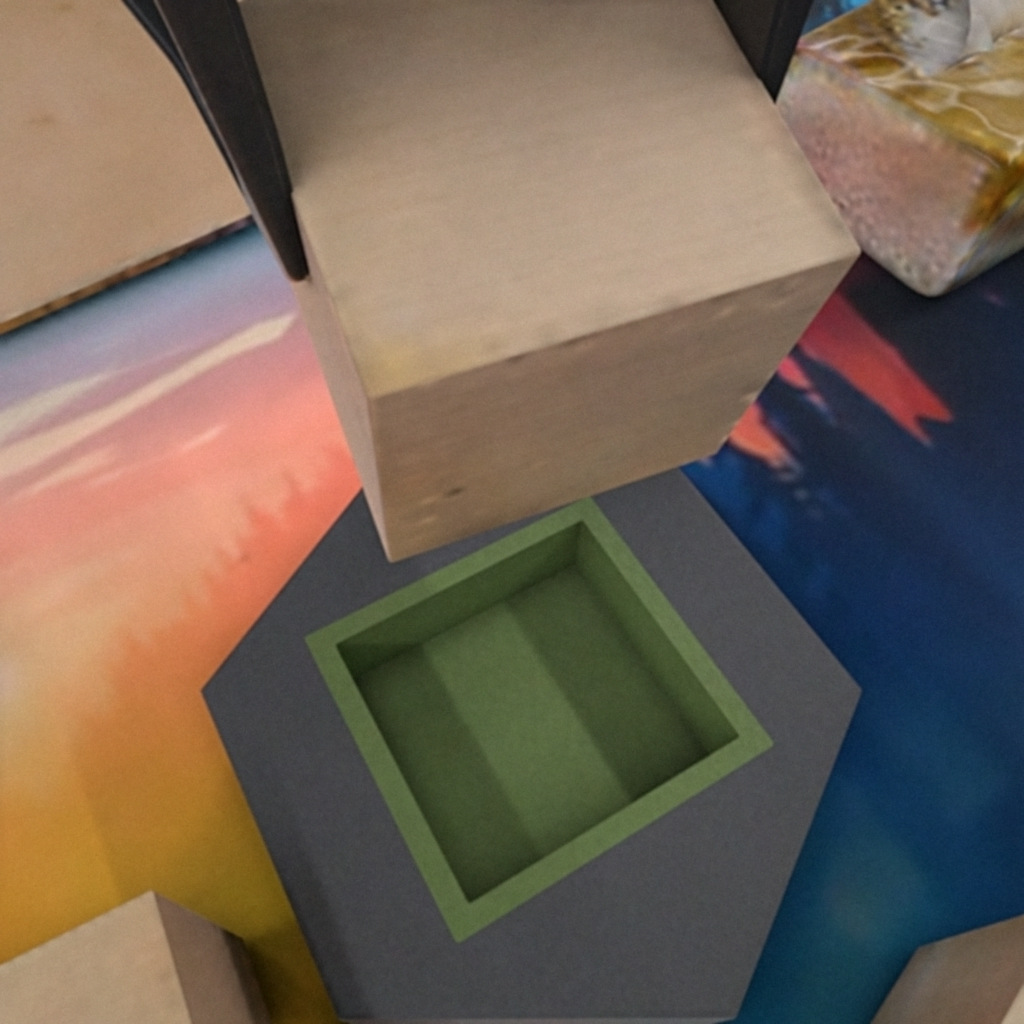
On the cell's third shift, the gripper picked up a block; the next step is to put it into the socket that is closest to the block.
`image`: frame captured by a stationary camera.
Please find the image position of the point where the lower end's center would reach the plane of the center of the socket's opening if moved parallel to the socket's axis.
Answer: (500, 516)

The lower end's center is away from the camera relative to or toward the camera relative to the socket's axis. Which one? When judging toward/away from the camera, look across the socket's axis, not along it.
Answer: away

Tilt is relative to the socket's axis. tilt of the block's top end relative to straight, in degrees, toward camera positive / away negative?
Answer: +11°

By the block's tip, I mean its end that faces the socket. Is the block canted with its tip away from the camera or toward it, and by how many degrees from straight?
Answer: Tip away from the camera, 11°

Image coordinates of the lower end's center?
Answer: (500, 366)

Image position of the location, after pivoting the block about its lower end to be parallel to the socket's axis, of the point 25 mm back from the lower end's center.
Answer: (499, 259)

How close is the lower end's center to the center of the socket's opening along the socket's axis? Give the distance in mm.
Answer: 51.1 mm

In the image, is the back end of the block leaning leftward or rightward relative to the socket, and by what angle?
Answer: Rightward, 5°

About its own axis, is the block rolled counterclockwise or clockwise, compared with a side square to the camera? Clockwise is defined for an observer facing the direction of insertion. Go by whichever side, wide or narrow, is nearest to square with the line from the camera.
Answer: counterclockwise

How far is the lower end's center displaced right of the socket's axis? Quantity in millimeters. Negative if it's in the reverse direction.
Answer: -7.7

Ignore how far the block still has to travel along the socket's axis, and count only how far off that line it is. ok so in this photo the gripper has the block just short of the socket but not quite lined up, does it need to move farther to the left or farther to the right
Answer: farther to the right

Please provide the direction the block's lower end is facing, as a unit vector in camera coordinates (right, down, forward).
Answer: [-0.09, 0.35, 0.93]

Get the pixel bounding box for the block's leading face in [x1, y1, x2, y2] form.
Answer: [289, 200, 717, 564]

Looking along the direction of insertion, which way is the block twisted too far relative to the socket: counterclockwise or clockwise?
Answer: clockwise

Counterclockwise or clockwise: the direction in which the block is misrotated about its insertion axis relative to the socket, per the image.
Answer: clockwise
